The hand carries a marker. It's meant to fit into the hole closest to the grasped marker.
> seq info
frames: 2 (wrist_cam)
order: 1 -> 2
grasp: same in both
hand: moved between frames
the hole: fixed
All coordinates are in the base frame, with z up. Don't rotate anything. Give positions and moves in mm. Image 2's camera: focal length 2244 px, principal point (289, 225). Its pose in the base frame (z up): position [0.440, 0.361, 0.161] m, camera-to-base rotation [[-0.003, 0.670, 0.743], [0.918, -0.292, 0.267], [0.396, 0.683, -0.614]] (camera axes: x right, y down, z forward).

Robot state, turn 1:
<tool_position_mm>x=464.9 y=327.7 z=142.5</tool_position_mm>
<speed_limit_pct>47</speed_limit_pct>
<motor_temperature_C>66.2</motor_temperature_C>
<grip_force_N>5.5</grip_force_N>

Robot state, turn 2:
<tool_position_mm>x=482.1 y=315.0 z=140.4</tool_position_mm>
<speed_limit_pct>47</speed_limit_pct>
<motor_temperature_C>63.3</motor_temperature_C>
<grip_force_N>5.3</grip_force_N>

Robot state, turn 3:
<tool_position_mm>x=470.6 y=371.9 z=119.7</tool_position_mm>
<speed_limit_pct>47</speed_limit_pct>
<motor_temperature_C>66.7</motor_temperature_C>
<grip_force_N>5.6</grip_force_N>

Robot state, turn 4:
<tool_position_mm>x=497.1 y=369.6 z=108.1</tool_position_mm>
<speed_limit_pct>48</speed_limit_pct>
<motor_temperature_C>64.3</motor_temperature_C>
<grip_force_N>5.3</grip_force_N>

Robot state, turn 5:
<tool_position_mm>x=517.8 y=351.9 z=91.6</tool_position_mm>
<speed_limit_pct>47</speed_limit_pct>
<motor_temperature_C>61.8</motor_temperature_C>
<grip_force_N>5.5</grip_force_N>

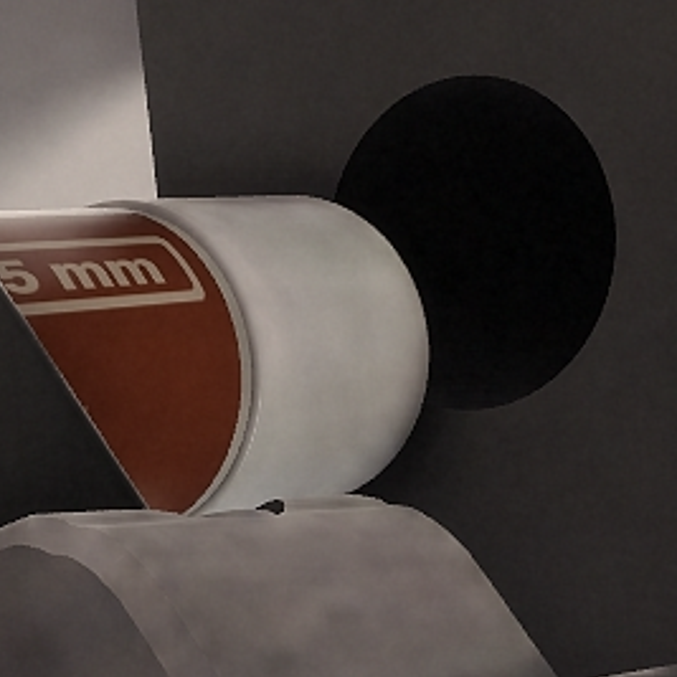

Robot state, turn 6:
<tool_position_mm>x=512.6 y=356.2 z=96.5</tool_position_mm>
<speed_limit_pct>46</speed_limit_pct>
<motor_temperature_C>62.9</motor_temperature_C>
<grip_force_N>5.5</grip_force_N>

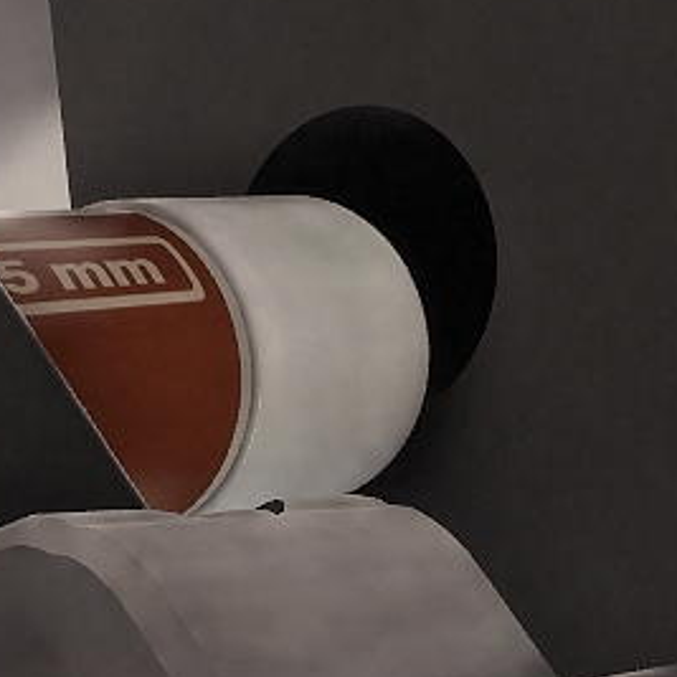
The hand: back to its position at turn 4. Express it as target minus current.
x=-15.5 y=13.4 z=11.6

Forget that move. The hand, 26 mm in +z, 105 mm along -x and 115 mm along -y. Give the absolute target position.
x=407.6 y=241.2 z=122.5
